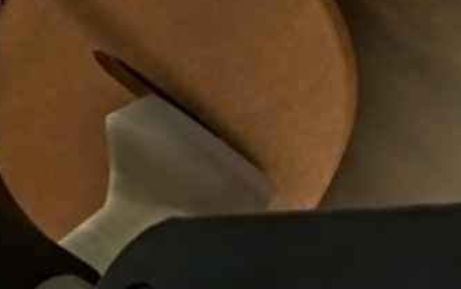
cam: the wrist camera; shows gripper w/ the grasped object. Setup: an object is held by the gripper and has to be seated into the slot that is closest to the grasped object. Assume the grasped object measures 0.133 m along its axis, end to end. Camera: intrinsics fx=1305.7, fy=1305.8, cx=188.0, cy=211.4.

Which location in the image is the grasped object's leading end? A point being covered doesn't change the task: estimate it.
(214, 145)
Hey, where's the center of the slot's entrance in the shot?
(159, 101)
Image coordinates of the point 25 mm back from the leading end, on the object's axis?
(188, 168)
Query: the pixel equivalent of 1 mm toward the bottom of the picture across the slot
5.2
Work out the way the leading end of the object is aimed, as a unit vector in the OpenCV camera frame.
[0.19, -0.21, 0.96]
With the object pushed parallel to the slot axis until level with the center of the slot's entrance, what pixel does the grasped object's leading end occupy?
(218, 141)
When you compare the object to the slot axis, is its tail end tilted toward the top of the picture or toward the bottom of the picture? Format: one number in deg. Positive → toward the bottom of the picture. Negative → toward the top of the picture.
1
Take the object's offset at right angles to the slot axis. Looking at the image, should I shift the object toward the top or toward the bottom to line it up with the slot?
Shift it toward the top of the image.
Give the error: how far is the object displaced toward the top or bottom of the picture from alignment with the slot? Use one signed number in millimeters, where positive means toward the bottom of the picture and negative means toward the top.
+7 mm
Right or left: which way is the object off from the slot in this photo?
It's off to the right.
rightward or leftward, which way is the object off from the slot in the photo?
rightward
